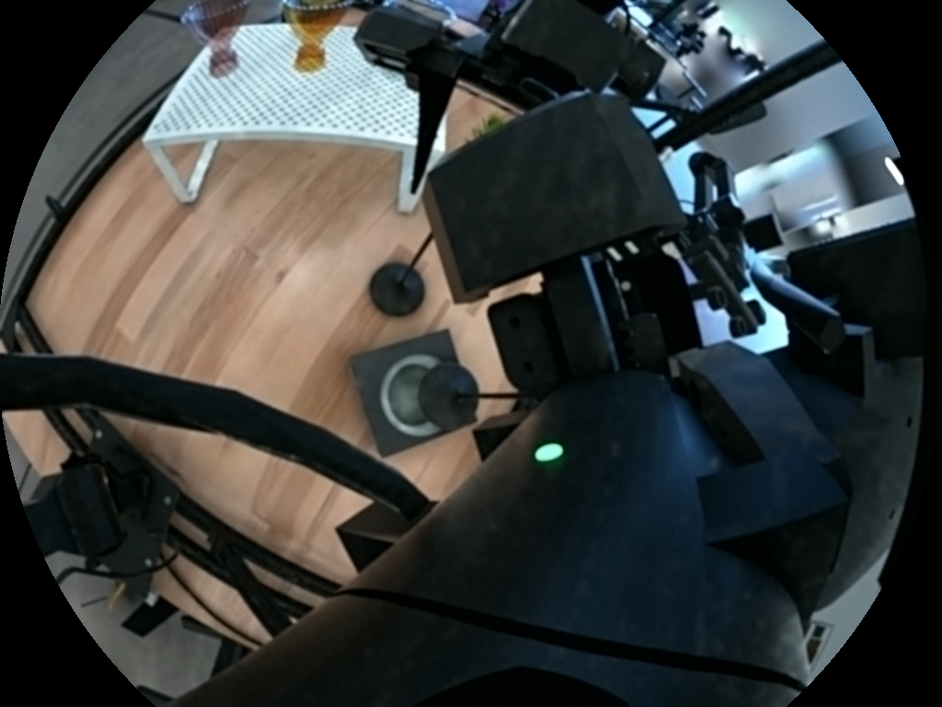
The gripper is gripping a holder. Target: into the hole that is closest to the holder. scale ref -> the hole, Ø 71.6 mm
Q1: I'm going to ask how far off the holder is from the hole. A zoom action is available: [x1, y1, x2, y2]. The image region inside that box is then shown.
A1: [370, 310, 570, 510]
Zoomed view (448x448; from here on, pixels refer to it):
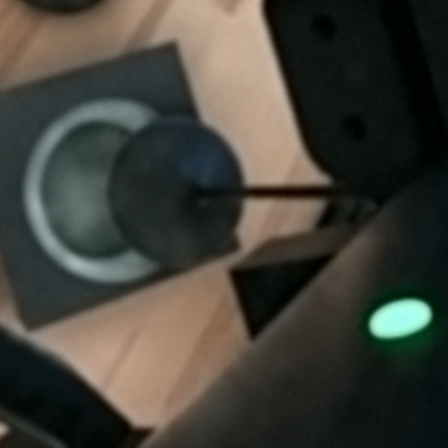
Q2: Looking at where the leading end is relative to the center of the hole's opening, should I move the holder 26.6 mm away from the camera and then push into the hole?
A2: No. That move goes the wrong way. Swing the holder's rear end 3 deg towards the camera, pivoting on its leading end. Move the holder 26.6 mm towards the camera. Then push it straight in.
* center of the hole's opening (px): (115, 190)
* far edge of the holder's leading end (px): (242, 193)
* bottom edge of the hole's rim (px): (113, 267)
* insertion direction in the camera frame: [-0.39, 0.11, 0.91]
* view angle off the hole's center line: 14 deg
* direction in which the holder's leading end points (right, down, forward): [-0.44, 0.11, 0.89]
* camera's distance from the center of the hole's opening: 34.2 cm
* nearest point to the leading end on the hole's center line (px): (120, 190)
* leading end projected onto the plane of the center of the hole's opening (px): (169, 191)
